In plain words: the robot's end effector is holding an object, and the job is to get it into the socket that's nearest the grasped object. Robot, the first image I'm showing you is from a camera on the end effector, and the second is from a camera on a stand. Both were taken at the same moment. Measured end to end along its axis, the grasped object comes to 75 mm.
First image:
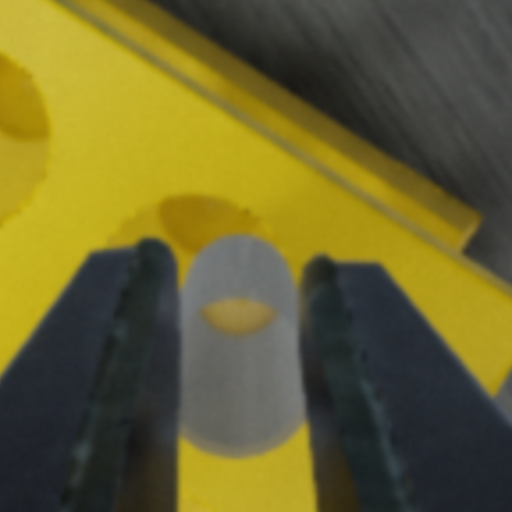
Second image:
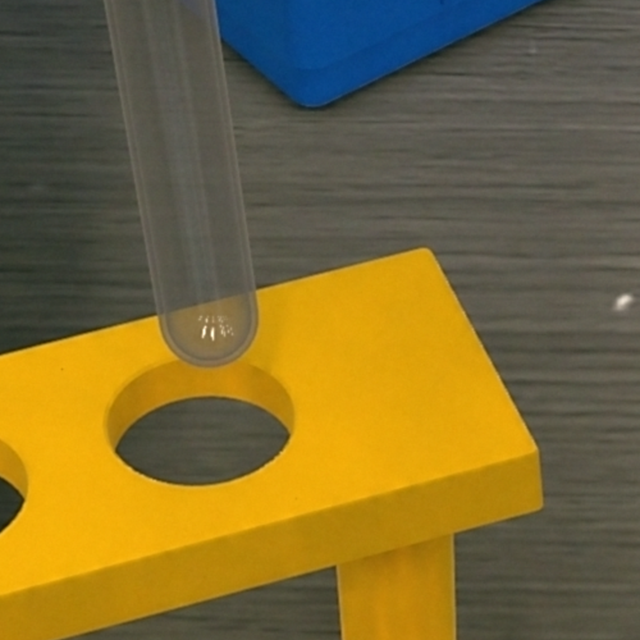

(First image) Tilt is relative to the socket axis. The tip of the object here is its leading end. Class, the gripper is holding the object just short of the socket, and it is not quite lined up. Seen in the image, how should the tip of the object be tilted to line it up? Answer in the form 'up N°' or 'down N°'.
up 4.7°

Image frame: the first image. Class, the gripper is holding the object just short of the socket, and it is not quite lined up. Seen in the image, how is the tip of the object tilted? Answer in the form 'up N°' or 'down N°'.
down 4.7°
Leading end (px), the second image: (215, 356)
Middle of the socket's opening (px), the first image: (192, 294)
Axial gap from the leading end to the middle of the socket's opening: 4.6 mm
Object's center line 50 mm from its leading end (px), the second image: (159, 1)
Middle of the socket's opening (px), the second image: (200, 418)

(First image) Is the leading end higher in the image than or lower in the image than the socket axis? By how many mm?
Higher, 1.8 mm

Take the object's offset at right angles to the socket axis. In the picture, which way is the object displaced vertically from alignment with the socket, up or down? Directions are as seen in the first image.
Up

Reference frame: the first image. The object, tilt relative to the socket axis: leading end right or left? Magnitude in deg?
Left, 0.3 degrees
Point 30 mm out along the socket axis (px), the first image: (182, 347)
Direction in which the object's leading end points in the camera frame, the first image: [-0.03, 0.11, 0.99]
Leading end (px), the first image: (239, 284)
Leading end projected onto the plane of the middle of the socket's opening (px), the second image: (217, 386)
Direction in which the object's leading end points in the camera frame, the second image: [0.09, 0.78, 0.62]
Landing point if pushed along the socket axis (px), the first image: (239, 277)
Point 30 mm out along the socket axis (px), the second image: (183, 220)
